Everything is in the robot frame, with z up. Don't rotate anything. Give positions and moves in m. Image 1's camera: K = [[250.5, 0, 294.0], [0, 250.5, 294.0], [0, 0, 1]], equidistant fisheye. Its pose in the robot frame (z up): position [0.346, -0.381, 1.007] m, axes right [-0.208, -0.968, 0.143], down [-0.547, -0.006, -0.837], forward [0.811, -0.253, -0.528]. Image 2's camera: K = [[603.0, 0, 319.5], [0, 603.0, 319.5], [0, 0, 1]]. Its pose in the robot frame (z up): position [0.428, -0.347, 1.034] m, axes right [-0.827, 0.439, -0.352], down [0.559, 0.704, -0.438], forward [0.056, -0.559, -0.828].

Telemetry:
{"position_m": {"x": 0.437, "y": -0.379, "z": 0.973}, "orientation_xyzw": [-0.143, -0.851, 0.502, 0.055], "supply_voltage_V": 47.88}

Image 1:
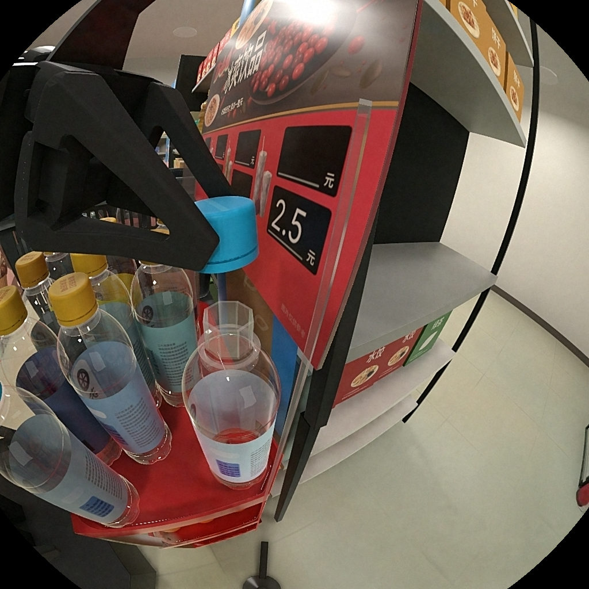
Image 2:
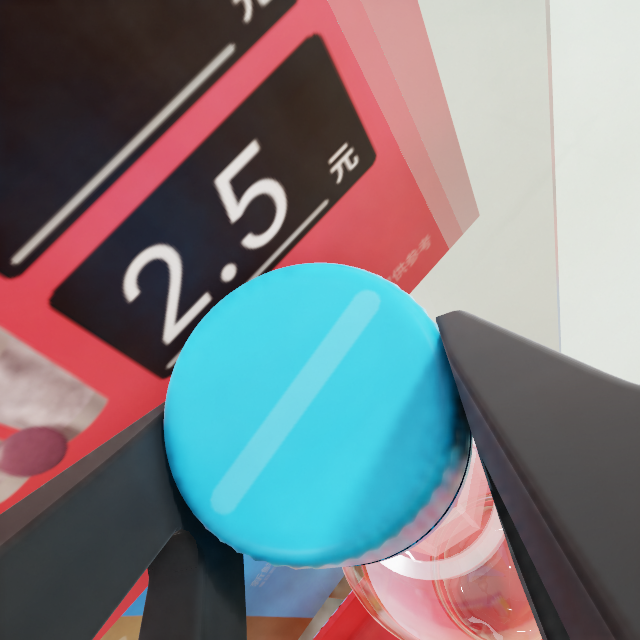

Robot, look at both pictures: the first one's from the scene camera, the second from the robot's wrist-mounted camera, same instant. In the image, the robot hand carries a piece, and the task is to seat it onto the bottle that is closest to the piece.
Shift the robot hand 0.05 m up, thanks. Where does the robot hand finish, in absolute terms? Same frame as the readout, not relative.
{"x": 0.437, "y": -0.379, "z": 1.023}

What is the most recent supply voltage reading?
47.88 V
